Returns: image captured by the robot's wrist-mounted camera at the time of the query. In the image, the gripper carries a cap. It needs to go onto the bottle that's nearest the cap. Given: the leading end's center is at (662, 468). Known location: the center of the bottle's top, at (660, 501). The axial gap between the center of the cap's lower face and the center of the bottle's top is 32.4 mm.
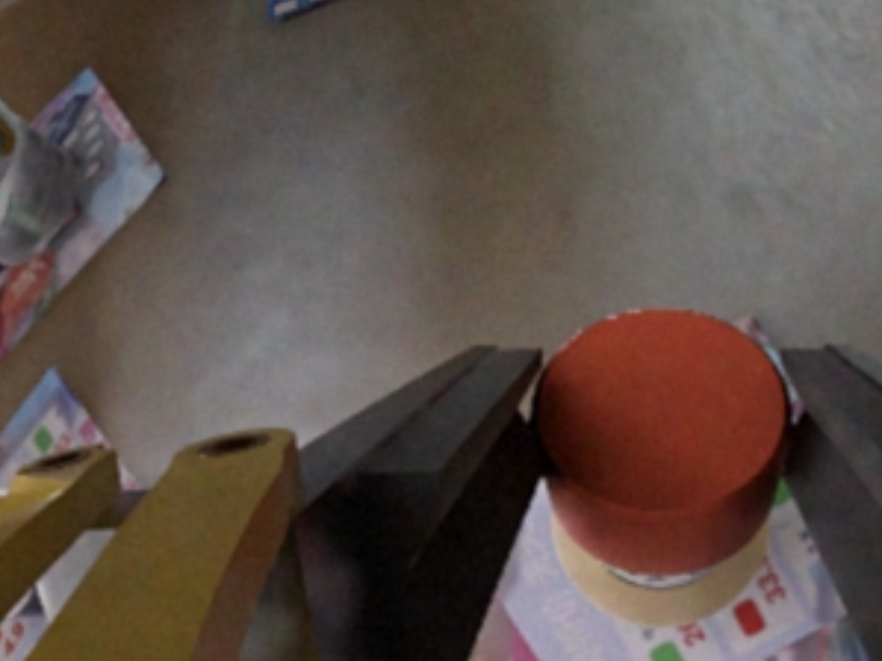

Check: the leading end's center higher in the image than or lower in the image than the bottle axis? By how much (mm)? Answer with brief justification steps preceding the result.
Leading end at (662, 468), bottle at (660, 501)
Gap along the axis ≈ 32.4 mm
Pushed straight on, it lands at (661, 489)
Its miss has a component of 11.7 px up in the image
Scale that way ≈ 4.71 px/mm
Offset = 11.7 / 4.71 = 2.5 mm
=> Higher, 2.5 mm
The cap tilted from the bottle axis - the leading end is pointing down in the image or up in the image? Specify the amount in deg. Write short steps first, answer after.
Leading end at (662, 468)
20 mm back along its center line: (660, 400)
If it were straight, that would be at (662, 449)
The difference has a component of 50.7 px up in the image
At about 6.63 px/mm, that's 50.7 / 6.63 = 7.6 mm
Its rear end leans asin(7.6 / 20) = 22° that way, so its leading end points down in the image
=> Down, 22 deg
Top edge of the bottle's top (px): (660, 417)
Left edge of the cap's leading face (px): (545, 470)
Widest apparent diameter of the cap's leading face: 233 px
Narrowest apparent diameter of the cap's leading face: 200 px
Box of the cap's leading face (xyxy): [545, 375, 777, 576]
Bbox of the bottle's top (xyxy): [576, 418, 745, 585]
